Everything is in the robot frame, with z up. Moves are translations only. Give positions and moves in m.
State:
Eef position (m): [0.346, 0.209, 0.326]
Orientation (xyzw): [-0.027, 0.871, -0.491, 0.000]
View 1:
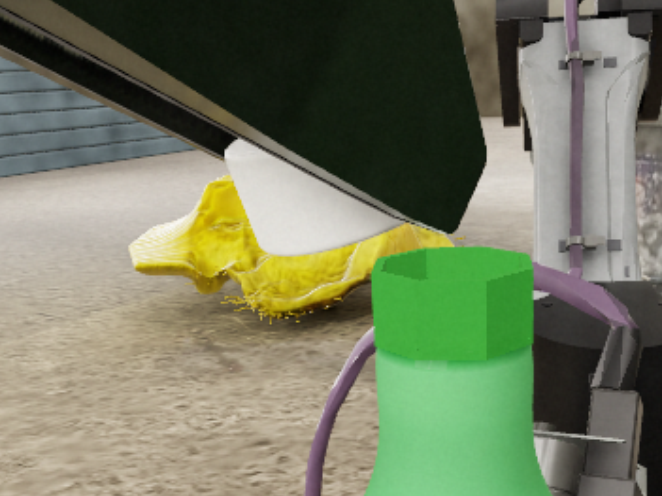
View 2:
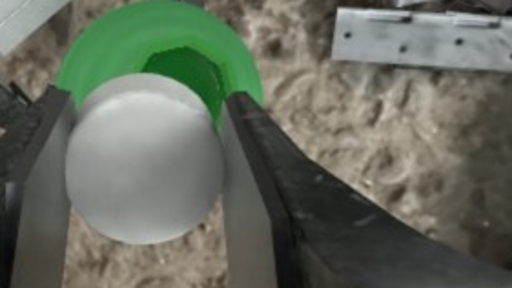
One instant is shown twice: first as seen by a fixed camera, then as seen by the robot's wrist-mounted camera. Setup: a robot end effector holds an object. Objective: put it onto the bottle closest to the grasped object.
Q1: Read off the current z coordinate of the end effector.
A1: 0.326 m

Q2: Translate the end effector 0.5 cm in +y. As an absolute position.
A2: [0.346, 0.214, 0.326]
